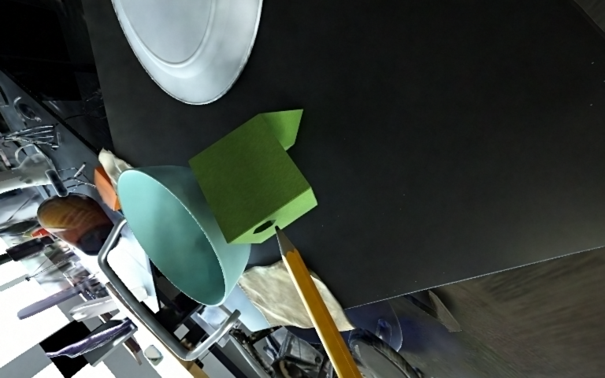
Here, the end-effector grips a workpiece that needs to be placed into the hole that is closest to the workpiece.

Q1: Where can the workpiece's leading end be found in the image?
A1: (275, 226)

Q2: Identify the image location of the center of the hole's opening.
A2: (264, 226)

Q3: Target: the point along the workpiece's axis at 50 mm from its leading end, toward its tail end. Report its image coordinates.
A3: (330, 335)

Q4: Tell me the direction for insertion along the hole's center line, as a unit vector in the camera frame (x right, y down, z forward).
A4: [-0.54, -0.78, 0.31]

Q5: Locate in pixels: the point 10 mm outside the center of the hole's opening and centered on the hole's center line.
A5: (274, 243)

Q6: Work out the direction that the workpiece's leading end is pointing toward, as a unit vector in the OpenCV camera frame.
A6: [-0.48, -0.81, 0.34]

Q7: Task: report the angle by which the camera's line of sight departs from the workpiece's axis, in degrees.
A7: 76 degrees

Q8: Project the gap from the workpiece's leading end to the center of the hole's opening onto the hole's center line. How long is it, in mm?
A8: 4.3 mm

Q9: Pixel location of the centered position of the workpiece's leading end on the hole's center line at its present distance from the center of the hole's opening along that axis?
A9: (268, 233)

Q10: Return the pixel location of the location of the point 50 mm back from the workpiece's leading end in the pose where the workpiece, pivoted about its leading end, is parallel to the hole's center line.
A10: (336, 329)

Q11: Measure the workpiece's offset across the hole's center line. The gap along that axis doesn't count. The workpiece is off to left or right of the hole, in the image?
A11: Right

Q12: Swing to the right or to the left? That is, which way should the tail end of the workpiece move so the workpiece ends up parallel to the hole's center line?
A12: Right

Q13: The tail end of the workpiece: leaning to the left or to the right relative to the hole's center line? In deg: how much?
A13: Left, 4 degrees
